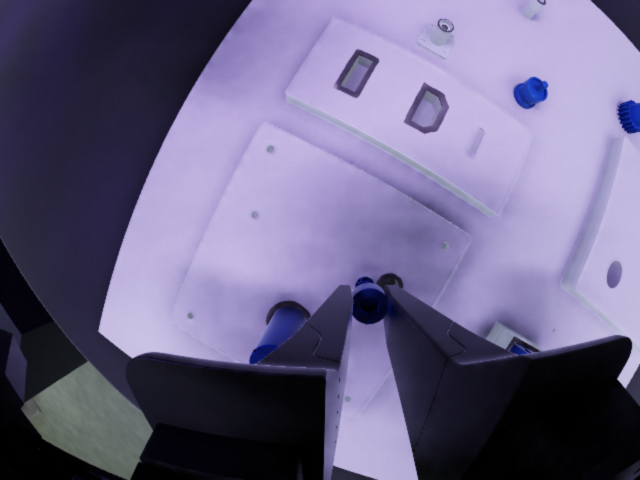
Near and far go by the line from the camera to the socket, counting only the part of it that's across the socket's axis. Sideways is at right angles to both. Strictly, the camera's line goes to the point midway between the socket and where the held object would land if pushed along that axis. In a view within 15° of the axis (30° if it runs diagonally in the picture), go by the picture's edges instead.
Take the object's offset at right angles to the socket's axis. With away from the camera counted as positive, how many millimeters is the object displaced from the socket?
-8 mm

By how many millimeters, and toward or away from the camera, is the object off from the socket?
8 mm toward the camera.

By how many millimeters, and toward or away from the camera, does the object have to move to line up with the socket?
8 mm away from the camera.

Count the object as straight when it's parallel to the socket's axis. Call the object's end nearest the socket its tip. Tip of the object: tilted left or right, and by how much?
Right by 2.8°

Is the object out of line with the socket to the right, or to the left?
left

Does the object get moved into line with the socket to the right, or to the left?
right
